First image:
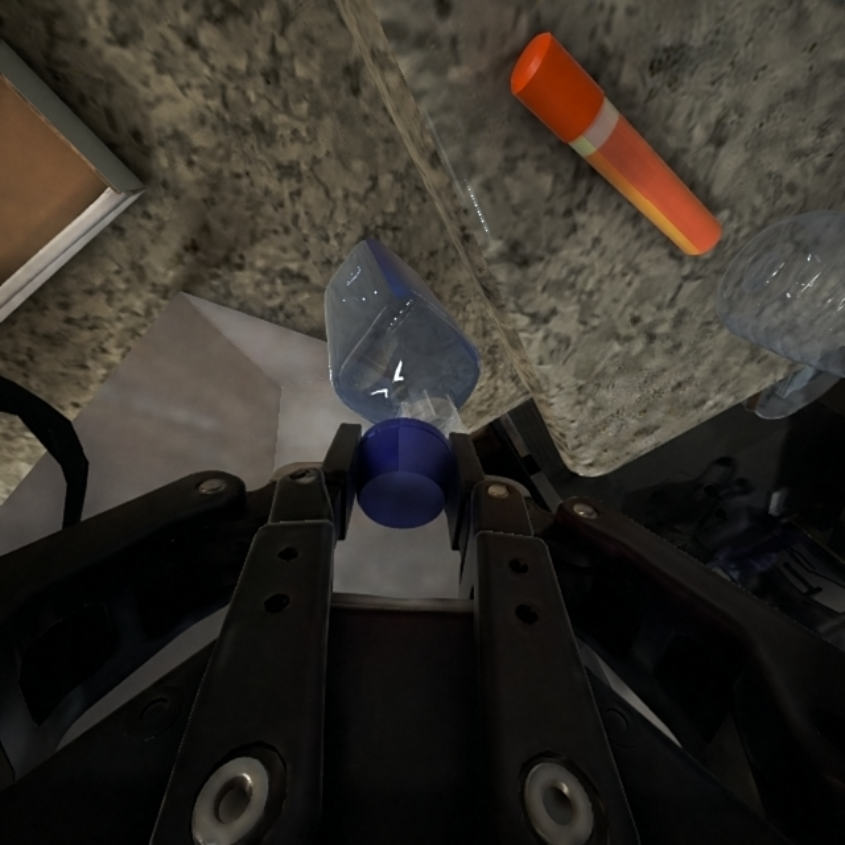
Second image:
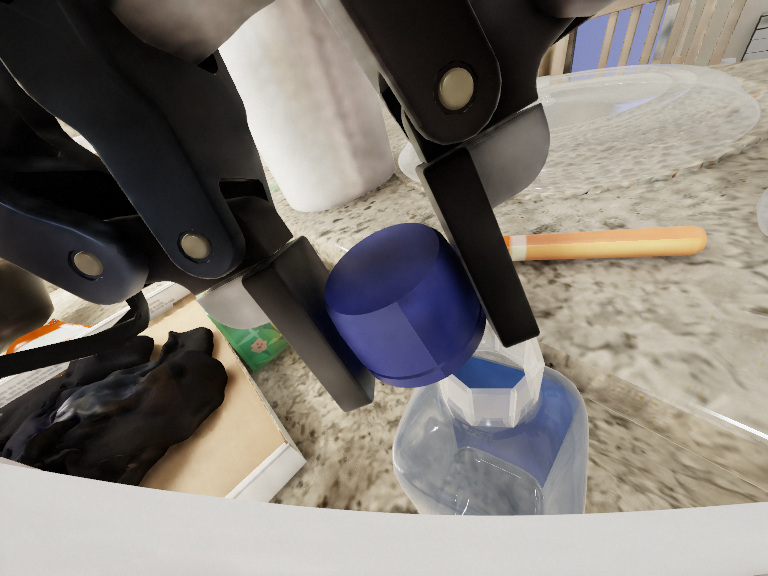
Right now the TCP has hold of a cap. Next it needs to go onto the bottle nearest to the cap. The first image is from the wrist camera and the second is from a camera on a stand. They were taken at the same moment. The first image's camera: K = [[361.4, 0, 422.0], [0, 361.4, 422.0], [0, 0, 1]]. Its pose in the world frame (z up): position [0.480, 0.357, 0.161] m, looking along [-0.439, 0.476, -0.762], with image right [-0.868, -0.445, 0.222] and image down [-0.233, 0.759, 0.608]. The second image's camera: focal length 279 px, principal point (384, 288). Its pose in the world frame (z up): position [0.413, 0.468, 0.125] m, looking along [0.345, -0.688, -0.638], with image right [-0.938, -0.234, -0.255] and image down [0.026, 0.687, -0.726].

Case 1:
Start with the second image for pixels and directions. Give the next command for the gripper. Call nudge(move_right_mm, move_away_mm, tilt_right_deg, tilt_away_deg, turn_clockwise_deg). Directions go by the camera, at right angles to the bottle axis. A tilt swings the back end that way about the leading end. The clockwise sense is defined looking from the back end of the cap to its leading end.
nudge(14.7, -1.5, 12, 2, 0)

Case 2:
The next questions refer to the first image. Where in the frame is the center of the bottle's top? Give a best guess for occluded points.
(436, 442)

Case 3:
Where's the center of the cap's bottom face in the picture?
(404, 453)

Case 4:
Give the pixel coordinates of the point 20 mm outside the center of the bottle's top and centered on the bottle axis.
(451, 481)

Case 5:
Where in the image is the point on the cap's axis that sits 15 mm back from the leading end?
(402, 485)

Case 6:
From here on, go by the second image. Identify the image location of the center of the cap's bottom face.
(419, 326)

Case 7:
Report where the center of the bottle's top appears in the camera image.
(484, 347)

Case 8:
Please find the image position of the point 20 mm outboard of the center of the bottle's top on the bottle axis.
(482, 288)

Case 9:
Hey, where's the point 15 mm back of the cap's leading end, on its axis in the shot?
(392, 286)

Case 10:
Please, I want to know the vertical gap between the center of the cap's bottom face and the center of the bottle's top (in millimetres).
9.0 mm

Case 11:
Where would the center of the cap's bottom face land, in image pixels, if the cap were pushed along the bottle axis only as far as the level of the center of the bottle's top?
(425, 348)

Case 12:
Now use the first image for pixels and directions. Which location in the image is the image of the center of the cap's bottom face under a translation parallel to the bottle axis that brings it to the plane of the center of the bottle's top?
(399, 436)
